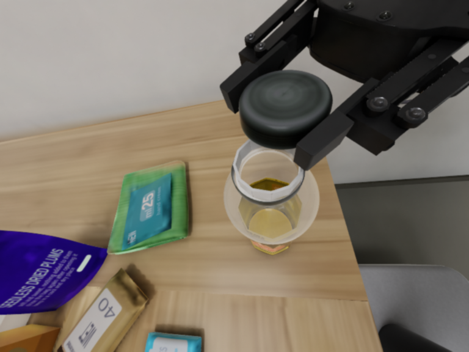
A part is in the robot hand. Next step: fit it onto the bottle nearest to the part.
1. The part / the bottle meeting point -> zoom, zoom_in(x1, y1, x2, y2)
zoom_in(190, 90, 360, 260)
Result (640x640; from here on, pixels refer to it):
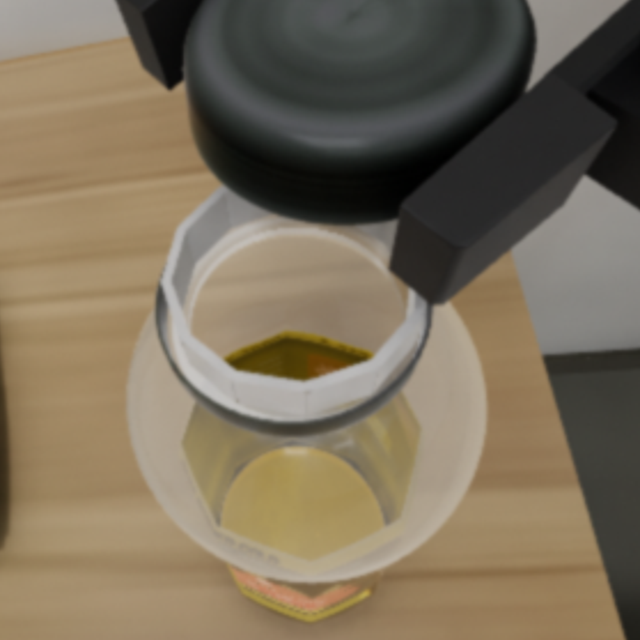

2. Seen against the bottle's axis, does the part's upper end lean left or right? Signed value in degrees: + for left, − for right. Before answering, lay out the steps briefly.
Bottom at (342, 102)
10 mm back along its center line: (349, 37)
If it were straight, that would be at (346, 38)
The difference has a component of 3.2 px right
At about 8.66 px/mm, that's 3.2 / 8.66 = 0.4 mm
Its upper end leans asin(0.4 / 10) = 2° that way, so its bottom points left
Answer: -2

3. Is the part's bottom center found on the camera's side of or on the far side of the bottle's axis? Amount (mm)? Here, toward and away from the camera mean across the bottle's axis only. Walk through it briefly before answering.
Bottom at (342, 102), bottle at (291, 267)
Gap along the axis ≈ 8.7 mm
Pushed straight on, it lands at (339, 147)
Its miss has a component of 118.9 px away from the camera
Scale that way ≈ 5.73 px/mm
Offset = 118.9 / 5.73 = 20.8 mm
Answer: Far side, 20.8 mm

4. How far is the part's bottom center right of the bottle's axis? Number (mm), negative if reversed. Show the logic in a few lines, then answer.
Bottom at (342, 102), bottle at (291, 267)
Gap along the axis ≈ 8.7 mm
Pushed straight on, it lands at (339, 147)
Its miss has a component of 44.7 px right
Scale that way ≈ 7.3 px/mm
Offset = 44.7 / 7.3 = 6.1 mm
Answer: +6.1
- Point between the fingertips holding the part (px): (274, 126)
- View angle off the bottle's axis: 32 deg
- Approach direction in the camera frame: [0.20, 0.45, 0.87]
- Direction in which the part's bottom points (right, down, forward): [0.16, 0.46, 0.87]
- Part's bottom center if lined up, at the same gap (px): (289, 229)
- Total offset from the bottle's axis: 21.6 mm
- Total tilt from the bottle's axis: 2 deg
